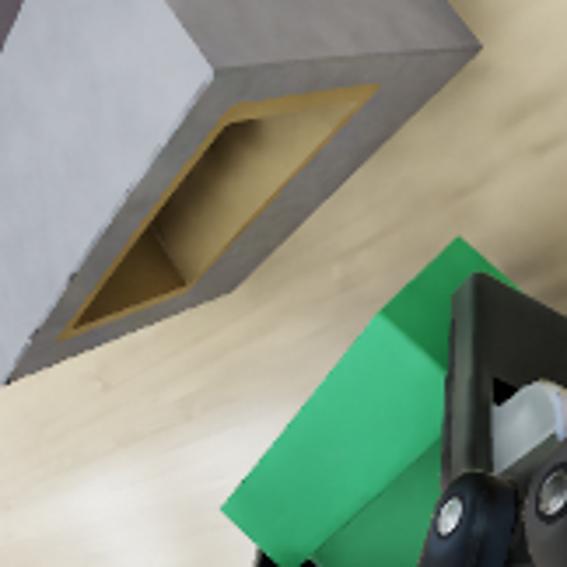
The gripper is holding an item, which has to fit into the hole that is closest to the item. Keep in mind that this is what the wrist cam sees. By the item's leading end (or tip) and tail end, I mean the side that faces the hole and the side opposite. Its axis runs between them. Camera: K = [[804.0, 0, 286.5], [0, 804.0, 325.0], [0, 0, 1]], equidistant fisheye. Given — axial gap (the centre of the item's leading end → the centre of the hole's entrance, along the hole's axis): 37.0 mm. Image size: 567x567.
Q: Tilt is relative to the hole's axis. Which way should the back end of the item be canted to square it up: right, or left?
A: It should be canted left.
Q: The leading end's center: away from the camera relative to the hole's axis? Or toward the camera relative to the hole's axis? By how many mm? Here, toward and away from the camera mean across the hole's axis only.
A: Away, 2.1 mm
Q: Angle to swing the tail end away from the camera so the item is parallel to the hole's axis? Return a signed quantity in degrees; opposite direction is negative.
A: 1
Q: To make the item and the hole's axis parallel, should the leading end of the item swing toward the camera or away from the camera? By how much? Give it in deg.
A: Toward, 1 deg
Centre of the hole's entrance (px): (203, 222)
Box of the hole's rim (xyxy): [70, 100, 361, 330]
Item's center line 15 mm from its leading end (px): (392, 439)
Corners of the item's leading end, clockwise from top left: (376, 312), (460, 232), (301, 427), (216, 511)
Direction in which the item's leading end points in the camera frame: [-0.73, -0.66, 0.14]
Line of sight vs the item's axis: 87 deg
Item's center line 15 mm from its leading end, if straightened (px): (375, 453)
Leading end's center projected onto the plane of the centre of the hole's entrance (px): (221, 214)
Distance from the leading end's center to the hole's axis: 4.2 mm
